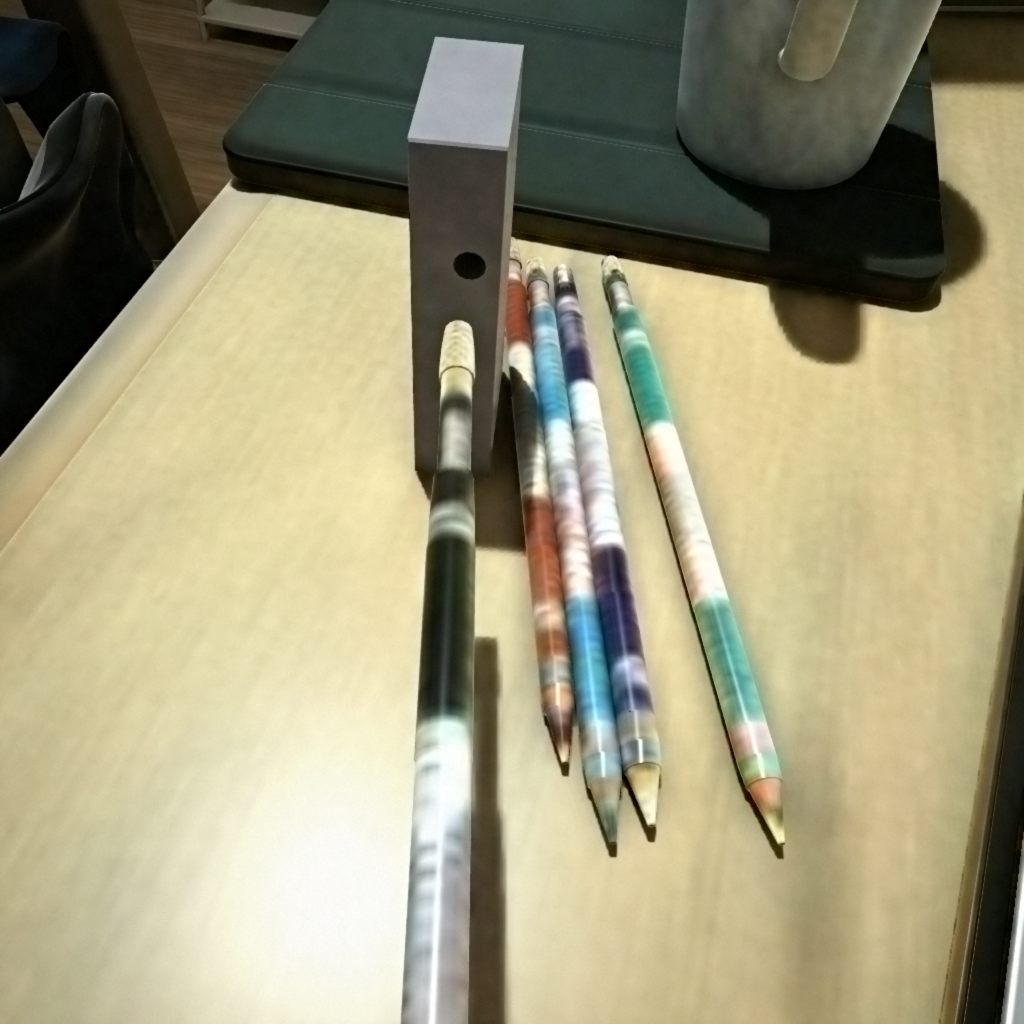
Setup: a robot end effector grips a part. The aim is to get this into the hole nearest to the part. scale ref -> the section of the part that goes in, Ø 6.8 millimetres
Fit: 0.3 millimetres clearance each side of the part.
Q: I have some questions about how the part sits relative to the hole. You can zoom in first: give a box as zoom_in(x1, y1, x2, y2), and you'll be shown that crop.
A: zoom_in(380, 140, 670, 430)
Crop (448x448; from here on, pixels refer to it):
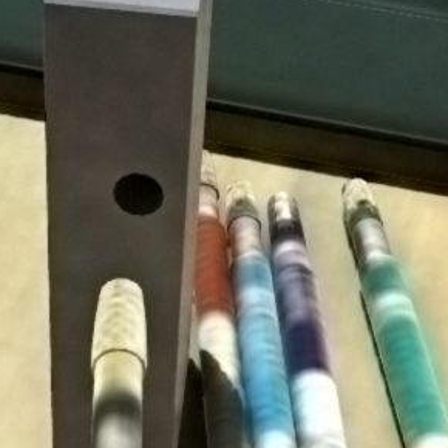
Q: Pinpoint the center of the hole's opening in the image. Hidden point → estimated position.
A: (138, 194)
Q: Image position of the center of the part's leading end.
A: (121, 293)
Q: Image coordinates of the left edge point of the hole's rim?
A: (113, 189)
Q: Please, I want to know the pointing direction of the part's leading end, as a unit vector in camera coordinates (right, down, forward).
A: [-0.01, -0.73, 0.69]
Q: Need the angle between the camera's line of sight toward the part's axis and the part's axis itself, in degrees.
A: 36.5°
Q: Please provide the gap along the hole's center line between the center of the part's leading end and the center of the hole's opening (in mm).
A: 31.0 mm
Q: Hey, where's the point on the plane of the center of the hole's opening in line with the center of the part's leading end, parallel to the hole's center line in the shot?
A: (146, 151)
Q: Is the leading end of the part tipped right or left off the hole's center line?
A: left
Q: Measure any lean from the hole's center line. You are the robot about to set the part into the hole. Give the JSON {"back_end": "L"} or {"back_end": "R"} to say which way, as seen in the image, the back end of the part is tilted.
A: {"back_end": "R"}
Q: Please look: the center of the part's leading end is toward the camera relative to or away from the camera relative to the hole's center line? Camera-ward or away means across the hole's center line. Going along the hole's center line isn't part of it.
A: toward
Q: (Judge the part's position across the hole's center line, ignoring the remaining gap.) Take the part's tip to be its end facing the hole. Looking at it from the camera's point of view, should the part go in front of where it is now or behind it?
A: behind
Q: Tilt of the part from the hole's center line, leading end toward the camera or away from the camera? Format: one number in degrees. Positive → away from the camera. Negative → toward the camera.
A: 4.0
